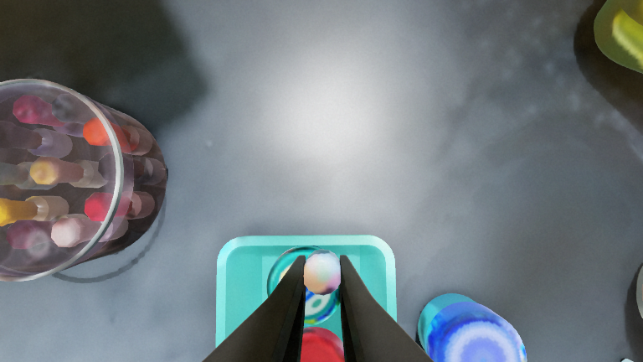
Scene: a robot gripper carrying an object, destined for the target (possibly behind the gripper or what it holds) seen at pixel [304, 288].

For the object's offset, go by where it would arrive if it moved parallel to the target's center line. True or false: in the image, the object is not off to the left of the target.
True
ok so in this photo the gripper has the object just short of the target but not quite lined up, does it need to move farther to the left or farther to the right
farther to the left
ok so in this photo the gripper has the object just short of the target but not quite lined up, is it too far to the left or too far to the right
too far to the right
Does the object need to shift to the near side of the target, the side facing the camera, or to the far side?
far
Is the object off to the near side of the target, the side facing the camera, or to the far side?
near
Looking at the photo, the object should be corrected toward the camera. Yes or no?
No
